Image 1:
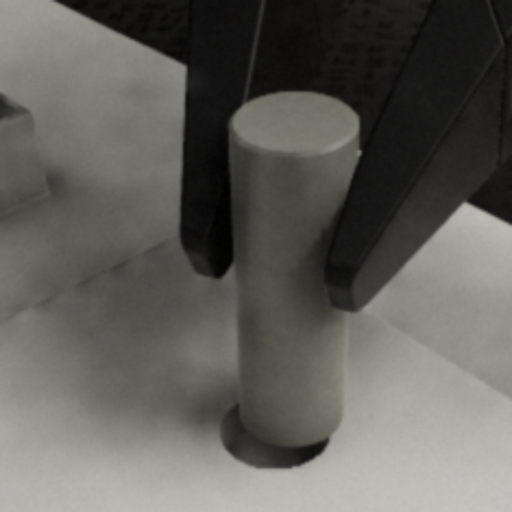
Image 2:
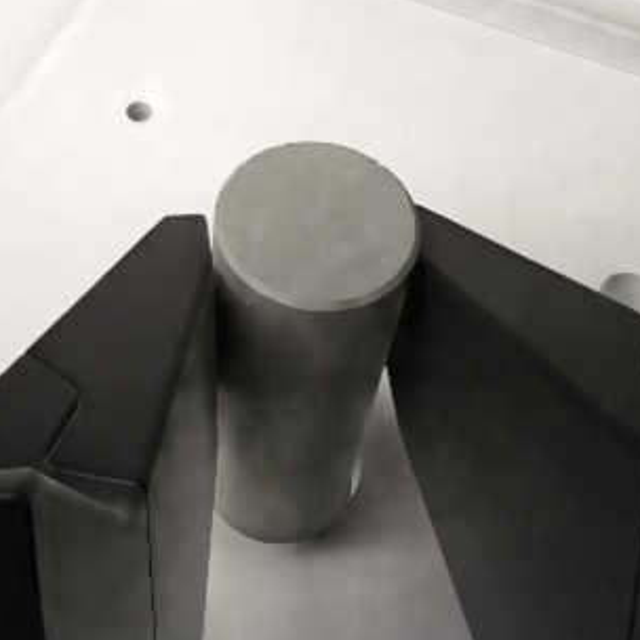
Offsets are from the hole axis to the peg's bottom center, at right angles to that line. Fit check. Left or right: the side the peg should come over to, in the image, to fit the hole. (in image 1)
Left

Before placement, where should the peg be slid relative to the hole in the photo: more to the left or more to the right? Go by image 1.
It should be slid more to the left.

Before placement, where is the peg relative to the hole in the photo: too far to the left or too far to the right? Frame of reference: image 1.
It's too far to the right.

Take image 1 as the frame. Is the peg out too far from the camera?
Yes
